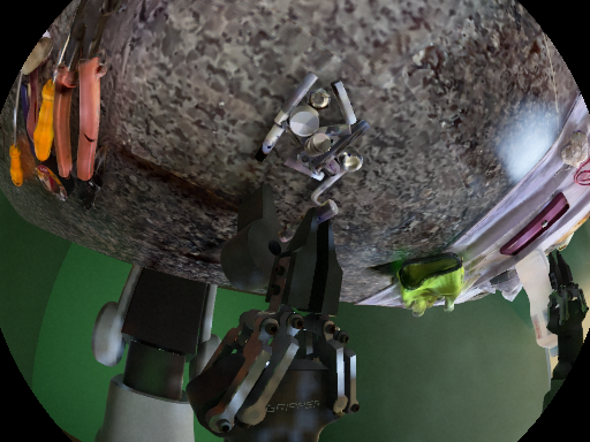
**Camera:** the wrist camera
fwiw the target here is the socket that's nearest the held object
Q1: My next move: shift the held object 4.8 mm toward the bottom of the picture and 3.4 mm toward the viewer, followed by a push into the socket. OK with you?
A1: Yes. It's already straight, so go ahead.
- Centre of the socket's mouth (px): (274, 247)
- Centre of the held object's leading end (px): (281, 235)
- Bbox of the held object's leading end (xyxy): [276, 229, 286, 242]
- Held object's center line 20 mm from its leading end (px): (302, 223)
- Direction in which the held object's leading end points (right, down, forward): [-0.72, 0.43, 0.55]
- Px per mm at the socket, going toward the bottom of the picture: 1.4
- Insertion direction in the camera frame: [-0.70, 0.43, 0.57]
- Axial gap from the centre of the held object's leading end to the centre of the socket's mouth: 8.0 mm
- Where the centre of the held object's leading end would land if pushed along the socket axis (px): (274, 240)
